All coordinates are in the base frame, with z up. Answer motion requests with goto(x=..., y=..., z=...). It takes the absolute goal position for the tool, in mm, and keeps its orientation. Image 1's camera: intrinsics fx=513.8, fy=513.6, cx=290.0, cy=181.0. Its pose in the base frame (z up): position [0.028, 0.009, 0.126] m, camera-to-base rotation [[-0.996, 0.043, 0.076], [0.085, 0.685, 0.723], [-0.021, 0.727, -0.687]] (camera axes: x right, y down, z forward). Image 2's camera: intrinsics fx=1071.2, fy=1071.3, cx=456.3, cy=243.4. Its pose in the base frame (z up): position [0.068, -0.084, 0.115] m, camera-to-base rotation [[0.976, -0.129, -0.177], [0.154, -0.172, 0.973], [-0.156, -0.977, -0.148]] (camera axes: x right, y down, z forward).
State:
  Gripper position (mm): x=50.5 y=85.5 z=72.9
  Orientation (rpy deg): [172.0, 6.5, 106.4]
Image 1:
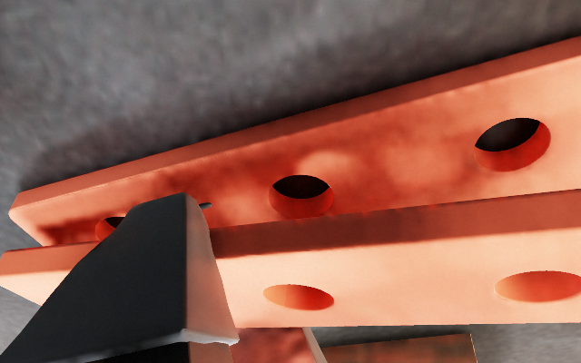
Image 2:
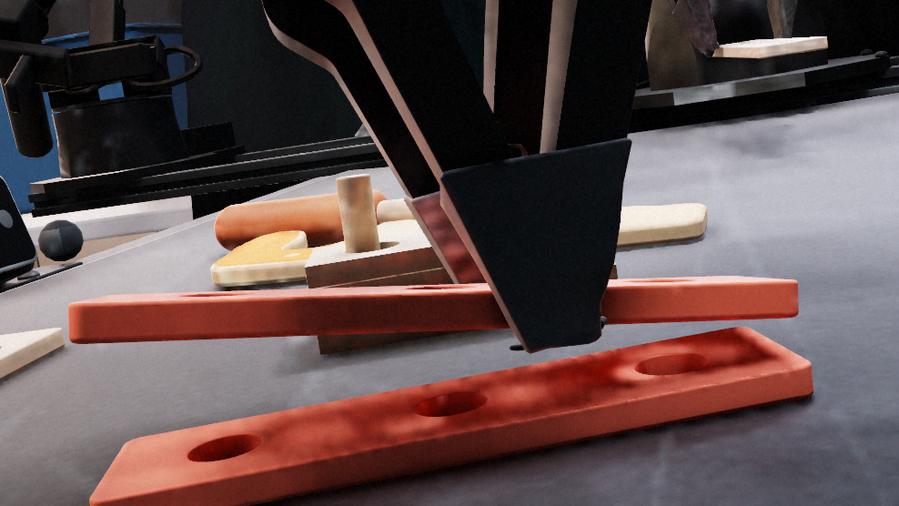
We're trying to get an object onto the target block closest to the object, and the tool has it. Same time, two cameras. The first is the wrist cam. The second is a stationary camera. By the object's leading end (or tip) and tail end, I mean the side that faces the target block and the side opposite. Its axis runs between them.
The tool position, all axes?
x=50.5 y=85.5 z=72.9
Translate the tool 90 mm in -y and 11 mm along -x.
goto(x=39.5, y=-4.5, z=72.9)
